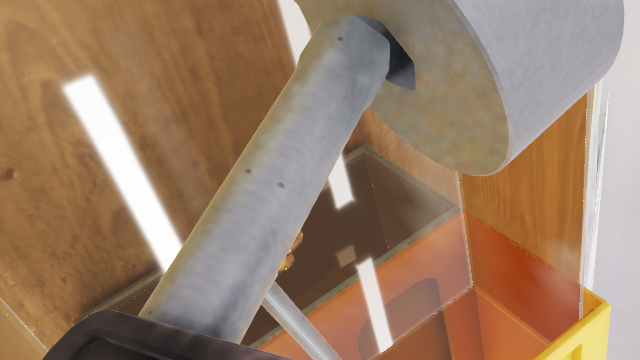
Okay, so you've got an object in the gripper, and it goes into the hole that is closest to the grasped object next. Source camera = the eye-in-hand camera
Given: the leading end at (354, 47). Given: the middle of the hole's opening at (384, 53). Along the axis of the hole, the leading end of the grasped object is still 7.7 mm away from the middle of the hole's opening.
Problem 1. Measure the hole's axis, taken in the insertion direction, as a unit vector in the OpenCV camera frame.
[0.75, -0.64, 0.16]
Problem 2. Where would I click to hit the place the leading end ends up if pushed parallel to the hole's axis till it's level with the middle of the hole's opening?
(382, 24)
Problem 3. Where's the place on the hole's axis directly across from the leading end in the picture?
(358, 74)
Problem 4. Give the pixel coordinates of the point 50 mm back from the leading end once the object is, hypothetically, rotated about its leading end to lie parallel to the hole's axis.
(157, 208)
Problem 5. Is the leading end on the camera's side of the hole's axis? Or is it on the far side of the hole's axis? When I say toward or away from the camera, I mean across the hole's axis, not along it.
camera's side
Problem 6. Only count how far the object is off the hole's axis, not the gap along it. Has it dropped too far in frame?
No
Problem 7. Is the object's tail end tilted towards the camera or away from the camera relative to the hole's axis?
towards
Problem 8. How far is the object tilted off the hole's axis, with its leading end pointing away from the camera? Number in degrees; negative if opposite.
23
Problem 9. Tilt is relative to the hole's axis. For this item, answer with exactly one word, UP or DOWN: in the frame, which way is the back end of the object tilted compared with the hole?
DOWN
